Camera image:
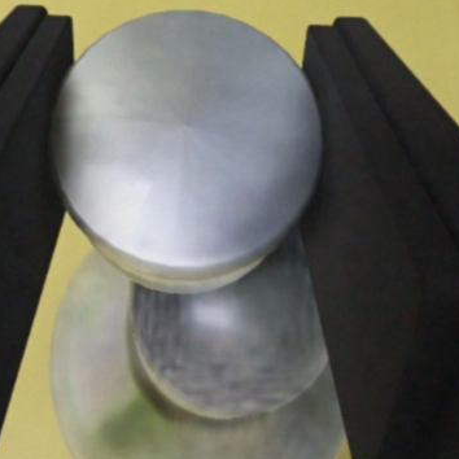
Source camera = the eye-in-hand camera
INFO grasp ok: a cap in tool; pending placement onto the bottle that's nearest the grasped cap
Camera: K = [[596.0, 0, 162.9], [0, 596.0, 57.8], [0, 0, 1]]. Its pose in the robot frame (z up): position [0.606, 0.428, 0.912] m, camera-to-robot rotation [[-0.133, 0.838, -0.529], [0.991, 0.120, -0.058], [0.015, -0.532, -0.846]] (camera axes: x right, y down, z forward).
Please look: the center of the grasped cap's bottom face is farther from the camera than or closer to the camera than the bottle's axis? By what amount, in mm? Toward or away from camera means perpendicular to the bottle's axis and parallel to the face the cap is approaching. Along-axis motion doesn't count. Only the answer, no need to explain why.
Farther, 11 mm

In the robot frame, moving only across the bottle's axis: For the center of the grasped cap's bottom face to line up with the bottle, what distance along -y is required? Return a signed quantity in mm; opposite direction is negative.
-8

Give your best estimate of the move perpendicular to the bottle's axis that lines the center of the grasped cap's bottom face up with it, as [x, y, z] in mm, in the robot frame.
[12.8, 8.3, 0.0]

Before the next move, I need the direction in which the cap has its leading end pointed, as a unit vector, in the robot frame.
[-0.12, 0.01, -0.99]

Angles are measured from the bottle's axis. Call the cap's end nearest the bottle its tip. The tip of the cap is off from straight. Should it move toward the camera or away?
toward

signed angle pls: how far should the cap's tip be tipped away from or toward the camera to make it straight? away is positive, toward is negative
-7°

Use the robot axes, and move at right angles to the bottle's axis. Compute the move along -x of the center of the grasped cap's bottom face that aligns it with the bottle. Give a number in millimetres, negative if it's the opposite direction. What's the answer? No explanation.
-13

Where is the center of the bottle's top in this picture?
(233, 293)

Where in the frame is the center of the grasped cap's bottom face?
(182, 180)

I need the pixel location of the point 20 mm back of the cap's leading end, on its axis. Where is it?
(185, 133)

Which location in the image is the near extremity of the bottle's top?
(205, 409)

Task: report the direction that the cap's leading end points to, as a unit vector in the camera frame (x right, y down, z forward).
[0.01, 0.43, 0.90]

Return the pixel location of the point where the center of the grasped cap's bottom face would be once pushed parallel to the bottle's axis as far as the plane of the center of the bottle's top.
(181, 189)

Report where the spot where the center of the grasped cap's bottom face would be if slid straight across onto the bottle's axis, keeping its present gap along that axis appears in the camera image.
(237, 286)

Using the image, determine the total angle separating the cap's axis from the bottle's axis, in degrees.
7°
